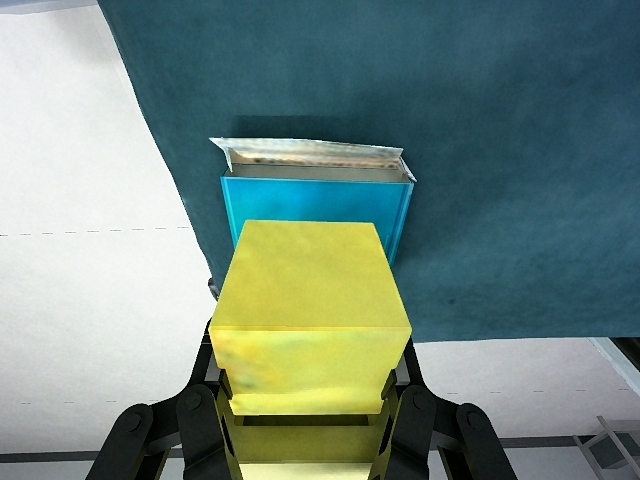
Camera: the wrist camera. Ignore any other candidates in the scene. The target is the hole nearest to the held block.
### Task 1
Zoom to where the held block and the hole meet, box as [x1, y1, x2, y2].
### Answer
[140, 170, 430, 460]
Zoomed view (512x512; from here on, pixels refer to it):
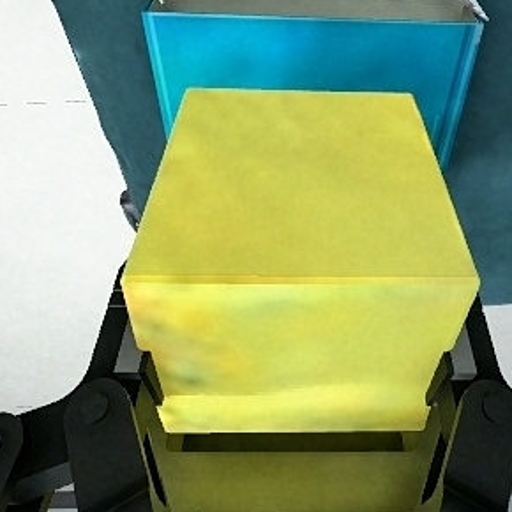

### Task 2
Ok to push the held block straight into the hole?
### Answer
Yes. It's lined up and straight, so guide it straight in.

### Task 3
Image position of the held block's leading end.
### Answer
x=296, y=319

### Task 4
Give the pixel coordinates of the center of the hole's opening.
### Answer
x=296, y=331

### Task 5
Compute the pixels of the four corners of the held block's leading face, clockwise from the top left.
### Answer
x=205, y=236, x=388, y=239, x=424, y=433, x=164, y=435

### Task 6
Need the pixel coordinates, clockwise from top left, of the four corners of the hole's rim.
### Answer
x=206, y=245, x=388, y=248, x=421, y=451, x=164, y=452

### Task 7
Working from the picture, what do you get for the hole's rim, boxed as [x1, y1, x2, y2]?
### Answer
[164, 245, 421, 452]

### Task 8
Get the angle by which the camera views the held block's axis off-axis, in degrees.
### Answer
32°

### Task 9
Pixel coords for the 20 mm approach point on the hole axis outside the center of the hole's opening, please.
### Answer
x=297, y=298

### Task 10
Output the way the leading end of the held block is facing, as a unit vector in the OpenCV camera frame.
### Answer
[-0.05, 0.81, 0.59]

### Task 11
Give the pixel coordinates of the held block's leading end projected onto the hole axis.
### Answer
x=297, y=320

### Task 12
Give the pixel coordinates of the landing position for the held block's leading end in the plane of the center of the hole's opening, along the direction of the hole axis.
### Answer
x=296, y=330
